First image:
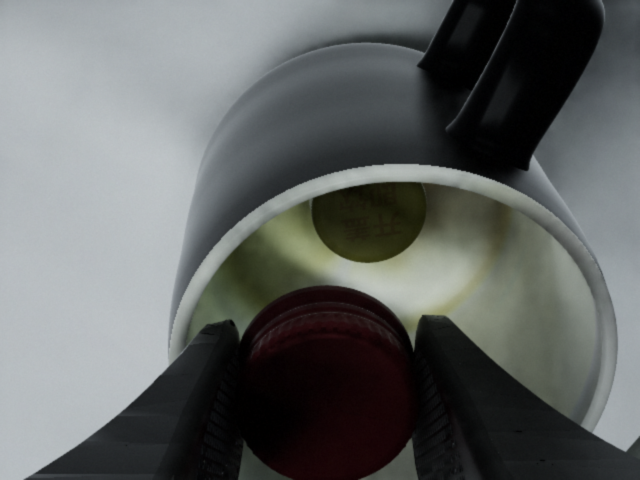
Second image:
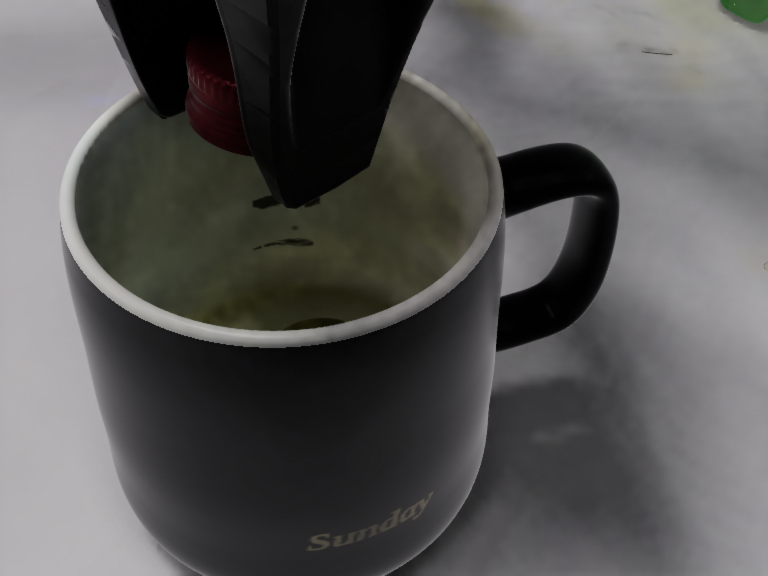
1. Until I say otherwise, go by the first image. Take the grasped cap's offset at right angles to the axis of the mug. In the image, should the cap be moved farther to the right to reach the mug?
Yes
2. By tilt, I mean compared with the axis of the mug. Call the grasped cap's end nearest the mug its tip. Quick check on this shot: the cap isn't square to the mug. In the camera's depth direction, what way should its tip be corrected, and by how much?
Toward the camera, 5°
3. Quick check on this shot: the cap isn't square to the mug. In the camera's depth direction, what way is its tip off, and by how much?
Away from the camera, 5°
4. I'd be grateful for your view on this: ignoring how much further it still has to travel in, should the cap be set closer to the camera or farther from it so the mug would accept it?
farther
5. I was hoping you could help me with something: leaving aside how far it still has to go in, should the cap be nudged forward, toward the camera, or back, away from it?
back
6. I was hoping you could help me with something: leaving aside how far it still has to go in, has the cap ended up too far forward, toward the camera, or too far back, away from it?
forward
